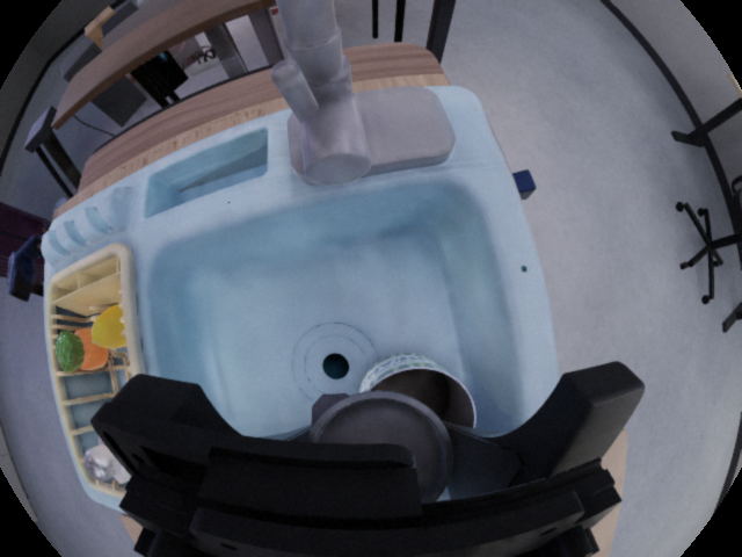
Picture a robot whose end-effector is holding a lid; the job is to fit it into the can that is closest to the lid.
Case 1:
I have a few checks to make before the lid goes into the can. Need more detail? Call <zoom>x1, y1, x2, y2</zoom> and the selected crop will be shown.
<zoom>240, 247, 550, 557</zoom>
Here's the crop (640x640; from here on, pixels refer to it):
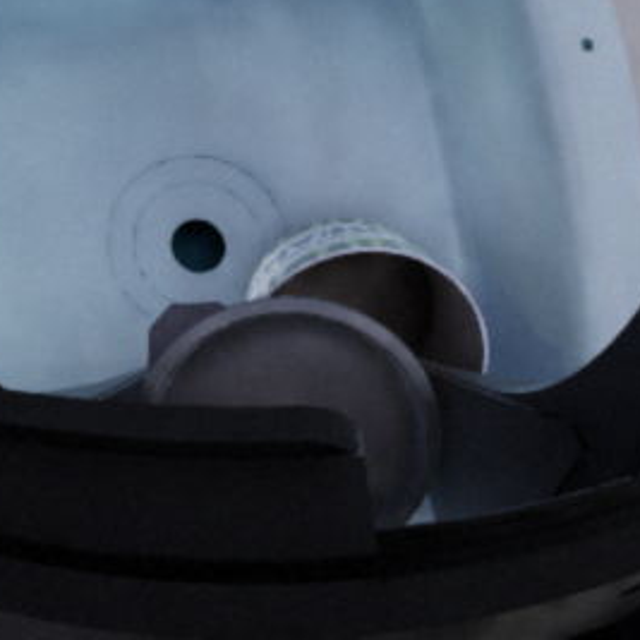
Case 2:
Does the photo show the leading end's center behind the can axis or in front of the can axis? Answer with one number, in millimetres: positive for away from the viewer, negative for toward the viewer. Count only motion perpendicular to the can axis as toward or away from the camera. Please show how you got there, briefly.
Leading end at (286, 435), can at (364, 370)
Gap along the axis ≈ 11.0 mm
Pushed straight in, it lands at (286, 414)
Its miss has a component of 28.6 px away from the viewer
Scale that way ≈ 3.64 px/mm
Offset = 28.6 / 3.64 = 7.9 mm
So: 7.9
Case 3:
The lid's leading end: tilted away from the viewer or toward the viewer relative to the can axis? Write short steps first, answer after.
If it were straight, the lid would be seen about 28° from end-on
It's seen about 15° from end-on
Its tail end leans 28 - 15 = 13° toward the viewer, so its leading end points away from the viewer
So: away
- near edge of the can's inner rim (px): (343, 253)
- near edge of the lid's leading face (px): (263, 315)
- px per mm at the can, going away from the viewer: 3.7
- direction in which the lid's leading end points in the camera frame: [0.02, 0.35, 0.94]
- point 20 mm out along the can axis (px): (378, 404)
